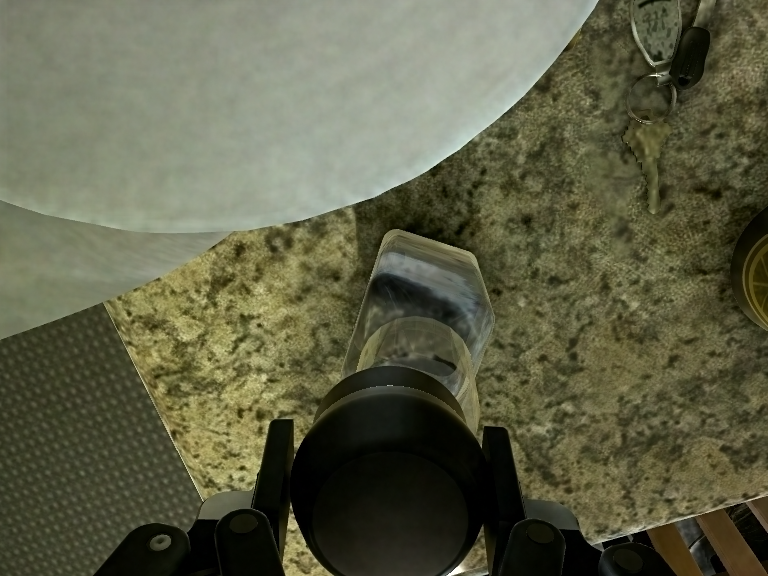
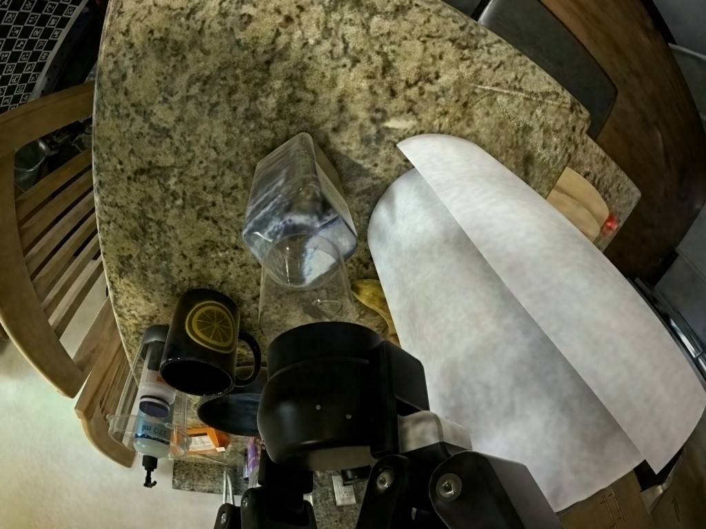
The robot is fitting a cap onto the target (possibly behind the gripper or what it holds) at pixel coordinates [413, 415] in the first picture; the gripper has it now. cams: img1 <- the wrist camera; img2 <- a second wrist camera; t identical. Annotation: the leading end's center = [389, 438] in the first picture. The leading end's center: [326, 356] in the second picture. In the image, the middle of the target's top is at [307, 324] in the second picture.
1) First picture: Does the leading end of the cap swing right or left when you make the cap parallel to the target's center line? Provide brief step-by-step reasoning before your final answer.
Leading end at [389, 438]
30 mm back along its center line: [390, 493]
If it were straight, that would be at [383, 492]
The difference has a component of 6.4 px right
At about 3.82 px/mm, that's 6.4 / 3.82 = 1.7 mm
Its tail end leans asin(1.7 / 30) = 3° that way, so its leading end points left
Final answer: Right
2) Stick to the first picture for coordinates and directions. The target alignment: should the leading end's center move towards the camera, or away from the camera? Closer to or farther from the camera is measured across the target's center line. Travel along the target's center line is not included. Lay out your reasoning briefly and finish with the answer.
The first picture: leading end at [389, 438], target at [413, 415]
The second picture: leading end at [326, 356], target at [307, 324]
Let g be the gap along the axis, d the offset away from the first picture's camera, and s the offset to the right in the first picture
s ≈ -7.1 mm
In the first picture it looks 7.0 mm out along the axis: 0.44 g + 0.9 d + 0.03 s = 7.0
In the second picture it looks 13.4 mm out along the axis: 0.78 g - 0.43 d + 0.46 s = 13.4
Solving: g = 20.3 mm, d = -1.9 mm
Final answer: Away
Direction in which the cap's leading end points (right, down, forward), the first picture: [0.00, -0.27, 0.96]
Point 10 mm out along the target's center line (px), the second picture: [309, 342]
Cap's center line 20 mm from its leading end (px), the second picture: [330, 402]
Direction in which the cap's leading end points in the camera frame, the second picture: [-0.13, -0.68, 0.73]
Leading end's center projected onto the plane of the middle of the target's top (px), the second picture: [321, 318]
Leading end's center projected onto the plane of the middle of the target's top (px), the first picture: [392, 409]
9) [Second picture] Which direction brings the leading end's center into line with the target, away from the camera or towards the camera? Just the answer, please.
Away
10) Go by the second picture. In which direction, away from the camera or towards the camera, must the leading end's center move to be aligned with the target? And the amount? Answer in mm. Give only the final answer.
3.8 mm away
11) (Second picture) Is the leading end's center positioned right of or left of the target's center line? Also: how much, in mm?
6.3 mm right
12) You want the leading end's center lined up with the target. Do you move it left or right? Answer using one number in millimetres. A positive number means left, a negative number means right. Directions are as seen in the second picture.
+6.3
